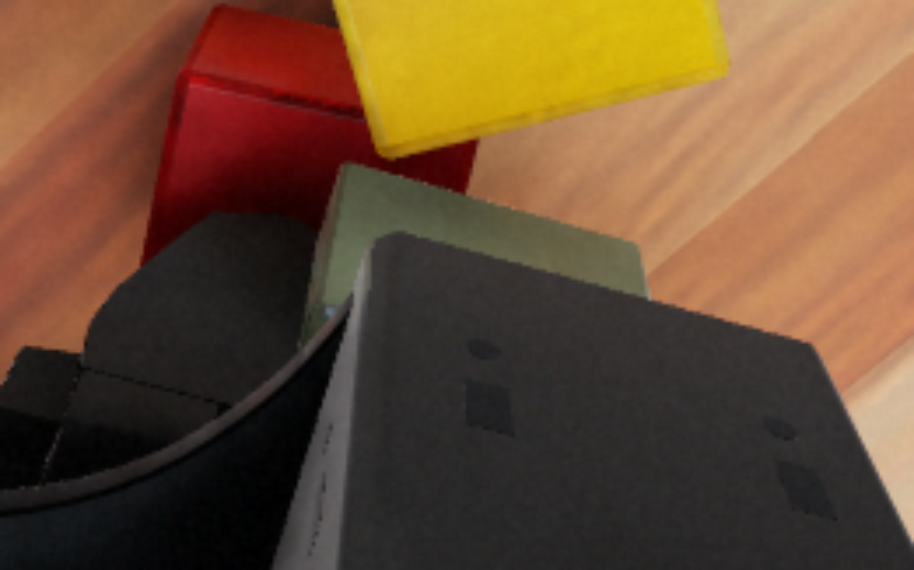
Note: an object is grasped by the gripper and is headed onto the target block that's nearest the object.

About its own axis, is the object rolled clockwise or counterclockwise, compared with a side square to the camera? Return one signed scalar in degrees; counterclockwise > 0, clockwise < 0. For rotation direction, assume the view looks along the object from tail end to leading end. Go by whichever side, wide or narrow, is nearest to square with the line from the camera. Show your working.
Across its leading end, its midline runs from (300,292) to (593,372)
Square to the camera, that would run from (295,328) to (601,337)
So it's rolled about 15° clockwise
So: -15
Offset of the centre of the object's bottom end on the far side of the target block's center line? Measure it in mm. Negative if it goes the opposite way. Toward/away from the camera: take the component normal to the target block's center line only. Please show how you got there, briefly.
Leading end at (448,332), target block at (300,241)
Gap along the axis ≈ 8.2 mm
Pushed straight on, it lands at (447,299)
Its miss has a component of 45.9 px away from the camera
Scale that way ≈ 9.35 px/mm
Offset = 45.9 / 9.35 = 4.9 mm
So: 4.9
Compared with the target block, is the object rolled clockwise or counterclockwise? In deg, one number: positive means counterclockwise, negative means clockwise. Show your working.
Across its leading end, its midline runs from (300,292) to (593,372)
Matched to the target block, that would run from (298,301) to (596,363)
So it's rolled about 4° clockwise
So: -4
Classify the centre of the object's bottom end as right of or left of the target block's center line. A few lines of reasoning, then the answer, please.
Leading end at (448,332), target block at (300,241)
Gap along the axis ≈ 8.2 mm
Pushed straight on, it lands at (447,299)
Its miss has a component of 151.8 px right
Scale that way ≈ 10.08 px/mm
Offset = 151.8 / 10.08 = 15.1 mm
So: right
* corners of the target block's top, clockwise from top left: (175,69), (482,135), (416,403), (123,345)
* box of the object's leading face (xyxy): [261, 157, 642, 494]
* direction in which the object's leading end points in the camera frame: [-0.01, -0.36, 0.93]
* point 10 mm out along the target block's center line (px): (292,280)
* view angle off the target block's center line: 22 degrees
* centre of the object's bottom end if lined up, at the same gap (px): (293,273)
